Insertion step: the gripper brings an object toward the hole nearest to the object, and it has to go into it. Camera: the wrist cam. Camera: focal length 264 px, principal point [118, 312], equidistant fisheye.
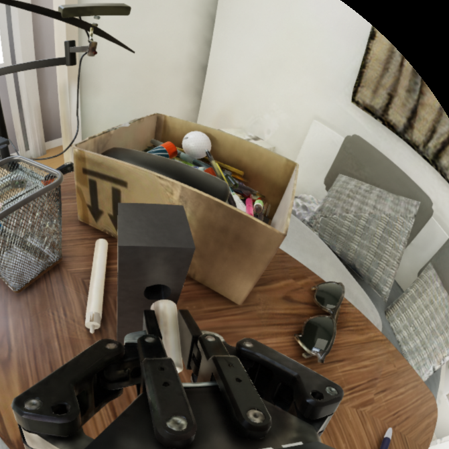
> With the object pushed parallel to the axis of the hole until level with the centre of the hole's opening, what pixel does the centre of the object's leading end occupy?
[162, 297]
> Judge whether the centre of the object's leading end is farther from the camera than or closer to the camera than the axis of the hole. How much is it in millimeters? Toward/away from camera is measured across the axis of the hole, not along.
Farther, 6 mm
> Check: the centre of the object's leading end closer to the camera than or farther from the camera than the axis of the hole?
Farther
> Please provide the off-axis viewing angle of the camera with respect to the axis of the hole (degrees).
54°
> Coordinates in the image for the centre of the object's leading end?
[162, 305]
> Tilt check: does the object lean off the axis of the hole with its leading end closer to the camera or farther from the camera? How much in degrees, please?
Closer, 1°
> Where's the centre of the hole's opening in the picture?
[157, 292]
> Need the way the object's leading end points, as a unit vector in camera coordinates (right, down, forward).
[0.00, -0.86, 0.51]
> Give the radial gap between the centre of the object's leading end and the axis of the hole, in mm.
7 mm
